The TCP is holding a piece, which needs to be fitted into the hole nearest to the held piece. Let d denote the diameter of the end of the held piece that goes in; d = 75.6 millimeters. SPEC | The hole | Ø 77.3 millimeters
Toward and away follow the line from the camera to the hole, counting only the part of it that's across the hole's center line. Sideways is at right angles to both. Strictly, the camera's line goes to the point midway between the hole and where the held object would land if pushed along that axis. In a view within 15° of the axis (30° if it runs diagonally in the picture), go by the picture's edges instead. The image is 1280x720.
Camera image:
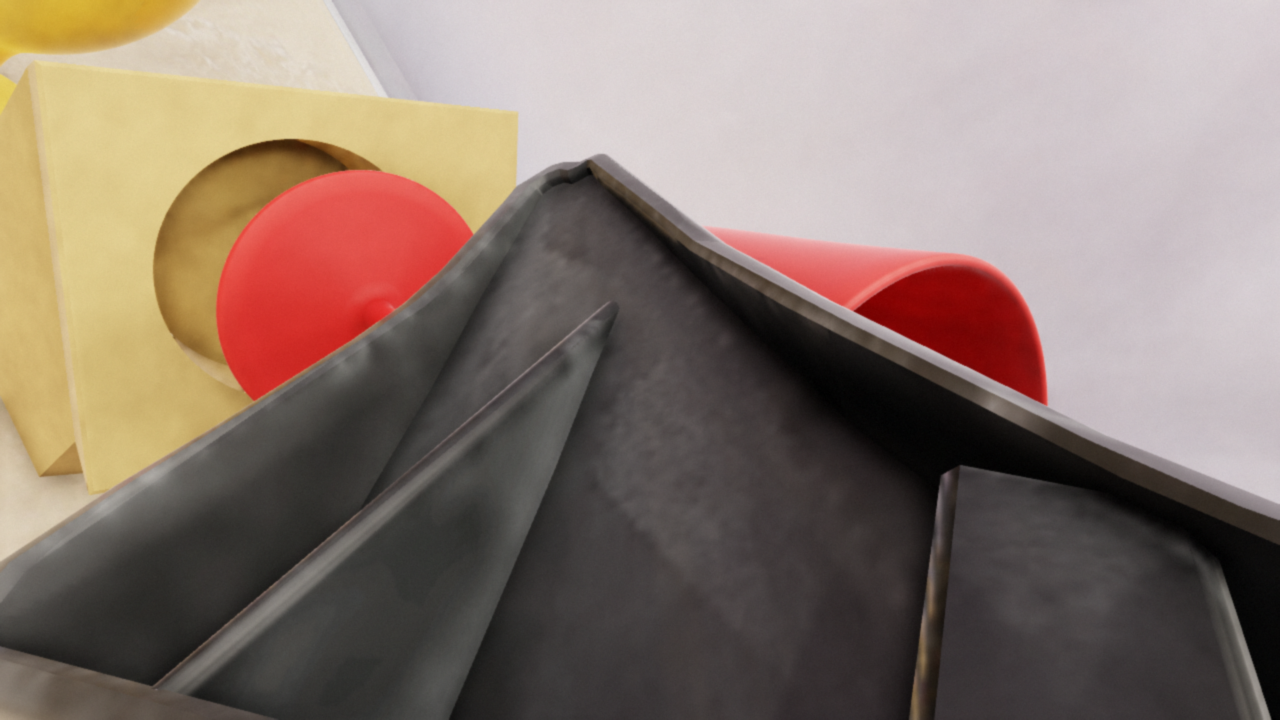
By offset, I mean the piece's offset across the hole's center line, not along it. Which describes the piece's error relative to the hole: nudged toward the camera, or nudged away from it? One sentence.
It's nudged away from the camera.

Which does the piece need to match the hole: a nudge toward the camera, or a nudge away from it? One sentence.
It needs a nudge toward the camera.
